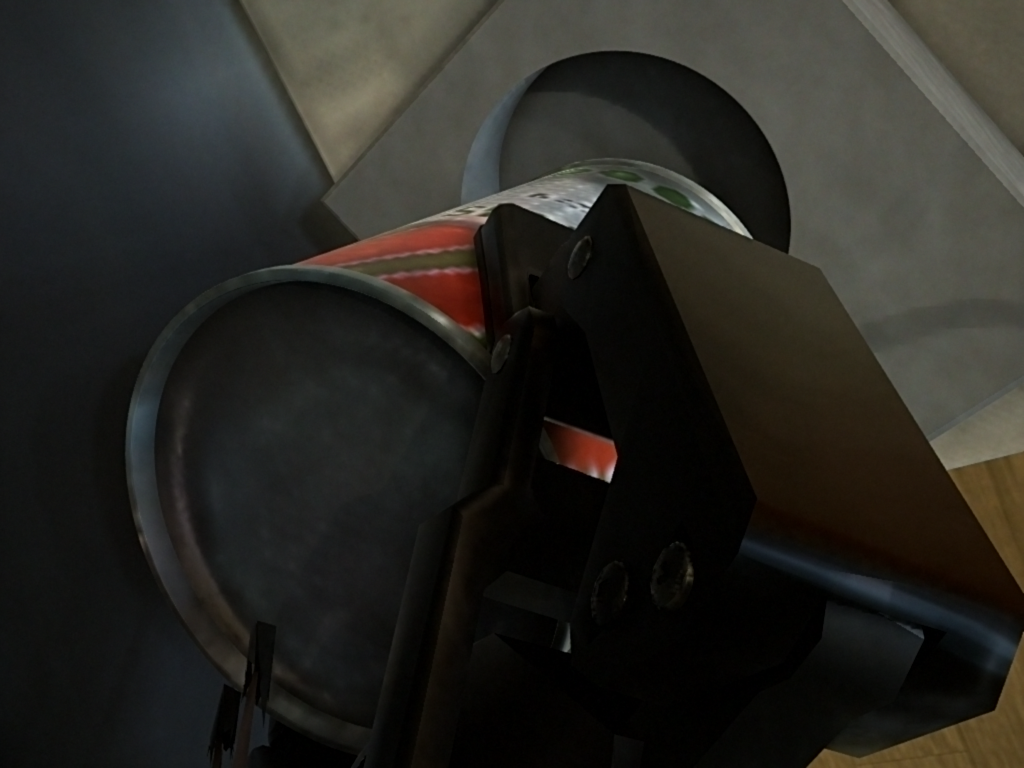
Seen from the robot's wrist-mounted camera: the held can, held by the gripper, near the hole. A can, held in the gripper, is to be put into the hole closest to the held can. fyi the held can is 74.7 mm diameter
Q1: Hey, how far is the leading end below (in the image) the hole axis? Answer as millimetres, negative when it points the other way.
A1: 20.3
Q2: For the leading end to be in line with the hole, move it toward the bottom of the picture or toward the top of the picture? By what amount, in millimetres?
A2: Up, 20.3 mm
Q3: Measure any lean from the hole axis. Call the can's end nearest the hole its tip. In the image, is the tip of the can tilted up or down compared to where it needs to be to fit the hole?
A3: down
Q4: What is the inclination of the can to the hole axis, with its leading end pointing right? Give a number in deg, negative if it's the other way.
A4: 6.2
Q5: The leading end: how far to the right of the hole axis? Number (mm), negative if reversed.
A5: 3.2
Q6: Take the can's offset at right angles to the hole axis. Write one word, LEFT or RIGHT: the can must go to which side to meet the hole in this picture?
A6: LEFT
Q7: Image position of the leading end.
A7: (615, 327)
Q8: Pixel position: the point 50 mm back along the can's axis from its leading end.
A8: (520, 394)
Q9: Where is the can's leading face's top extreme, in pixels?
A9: (630, 159)
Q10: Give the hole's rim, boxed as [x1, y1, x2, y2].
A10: [461, 50, 790, 377]
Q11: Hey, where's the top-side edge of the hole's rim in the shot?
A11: (625, 50)
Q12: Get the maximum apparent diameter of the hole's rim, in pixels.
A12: 339 px
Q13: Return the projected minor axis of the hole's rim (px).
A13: 315 px
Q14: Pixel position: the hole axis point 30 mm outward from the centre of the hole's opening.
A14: (580, 268)
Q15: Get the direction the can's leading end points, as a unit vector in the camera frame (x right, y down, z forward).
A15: [0.43, -0.29, 0.85]
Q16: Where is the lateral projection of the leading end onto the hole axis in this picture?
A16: (605, 239)
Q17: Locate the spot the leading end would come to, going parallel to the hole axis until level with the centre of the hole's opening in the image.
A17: (628, 309)
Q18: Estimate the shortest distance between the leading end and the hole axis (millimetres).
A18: 20.5 mm
